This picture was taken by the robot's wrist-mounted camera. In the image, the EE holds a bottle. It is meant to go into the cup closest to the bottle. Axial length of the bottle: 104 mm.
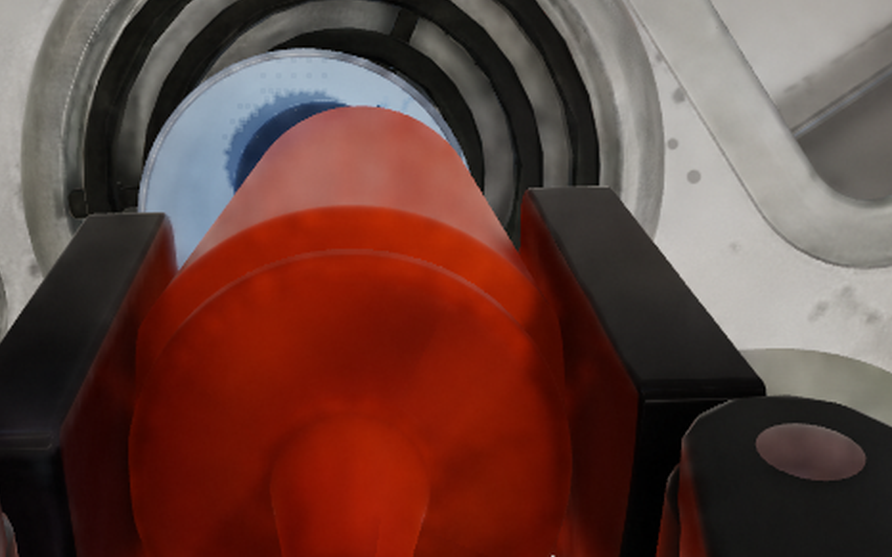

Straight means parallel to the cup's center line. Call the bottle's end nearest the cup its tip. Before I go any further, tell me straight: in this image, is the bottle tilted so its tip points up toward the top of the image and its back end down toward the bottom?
Yes
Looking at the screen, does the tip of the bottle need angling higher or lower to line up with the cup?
Lower
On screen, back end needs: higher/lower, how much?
Higher, 4°
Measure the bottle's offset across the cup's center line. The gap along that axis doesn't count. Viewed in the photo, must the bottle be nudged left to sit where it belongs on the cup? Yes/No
Yes
